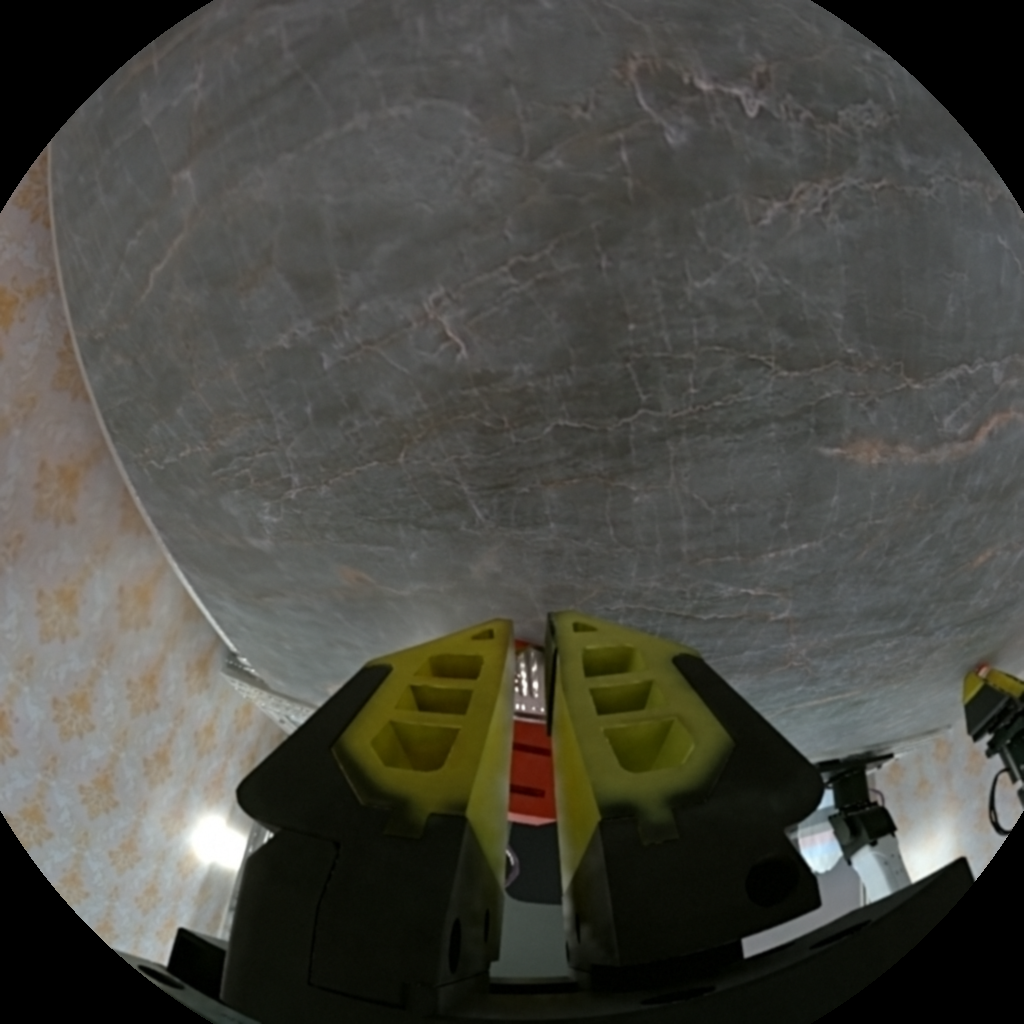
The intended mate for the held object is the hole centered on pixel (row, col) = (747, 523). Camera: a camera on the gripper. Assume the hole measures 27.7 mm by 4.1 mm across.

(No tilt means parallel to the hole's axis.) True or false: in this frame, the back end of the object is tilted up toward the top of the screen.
True
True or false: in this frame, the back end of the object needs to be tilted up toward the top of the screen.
False
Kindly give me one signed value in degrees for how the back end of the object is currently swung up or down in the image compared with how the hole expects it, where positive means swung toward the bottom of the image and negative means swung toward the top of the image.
-2.4°
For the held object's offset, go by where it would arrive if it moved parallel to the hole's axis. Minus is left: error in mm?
-9.7 mm
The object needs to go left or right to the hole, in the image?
Right
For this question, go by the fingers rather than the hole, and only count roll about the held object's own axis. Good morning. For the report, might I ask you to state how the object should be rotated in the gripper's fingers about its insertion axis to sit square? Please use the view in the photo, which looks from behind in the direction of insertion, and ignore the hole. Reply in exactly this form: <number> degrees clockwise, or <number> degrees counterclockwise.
10.5 degrees counterclockwise
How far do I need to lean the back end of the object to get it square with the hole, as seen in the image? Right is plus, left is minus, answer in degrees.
15.5°
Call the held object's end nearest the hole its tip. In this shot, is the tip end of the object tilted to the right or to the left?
It's tilted to the right.
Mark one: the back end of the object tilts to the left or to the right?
left
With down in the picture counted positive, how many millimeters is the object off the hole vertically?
4.3 mm
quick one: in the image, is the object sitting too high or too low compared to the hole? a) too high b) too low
b
